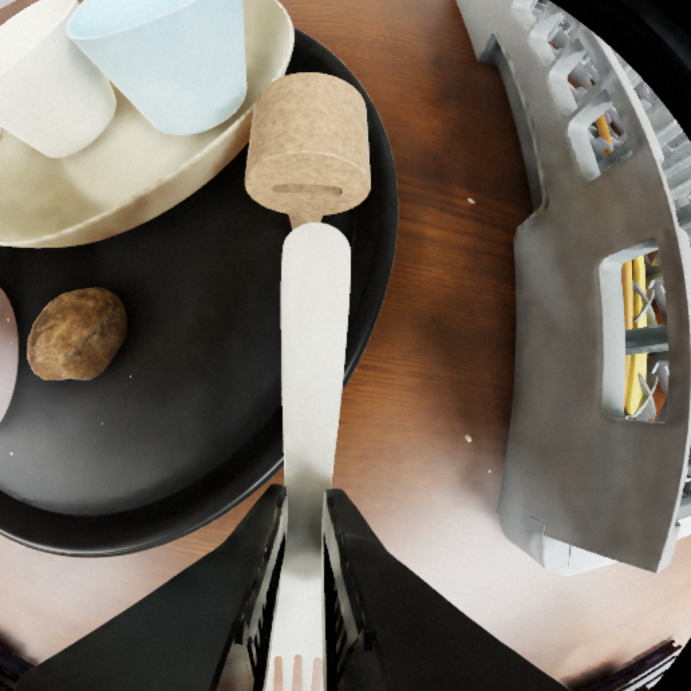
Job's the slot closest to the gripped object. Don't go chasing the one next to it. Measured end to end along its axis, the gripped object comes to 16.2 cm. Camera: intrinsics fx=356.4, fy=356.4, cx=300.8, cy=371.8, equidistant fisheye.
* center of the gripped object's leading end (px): [317, 223]
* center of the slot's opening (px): [307, 188]
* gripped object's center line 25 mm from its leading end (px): [315, 288]
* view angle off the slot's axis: 58 deg
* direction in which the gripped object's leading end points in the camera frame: [0.05, -0.98, 0.21]
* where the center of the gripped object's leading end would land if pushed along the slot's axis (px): [318, 197]

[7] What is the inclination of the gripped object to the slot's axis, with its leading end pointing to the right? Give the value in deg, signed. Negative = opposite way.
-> +1

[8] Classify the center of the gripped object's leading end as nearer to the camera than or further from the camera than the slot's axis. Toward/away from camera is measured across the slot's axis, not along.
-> further

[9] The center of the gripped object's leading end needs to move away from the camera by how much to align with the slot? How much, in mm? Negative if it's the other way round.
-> -6.0

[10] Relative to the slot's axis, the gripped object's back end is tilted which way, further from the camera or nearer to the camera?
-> nearer

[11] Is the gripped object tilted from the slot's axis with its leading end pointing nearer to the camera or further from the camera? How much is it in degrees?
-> 10 deg further
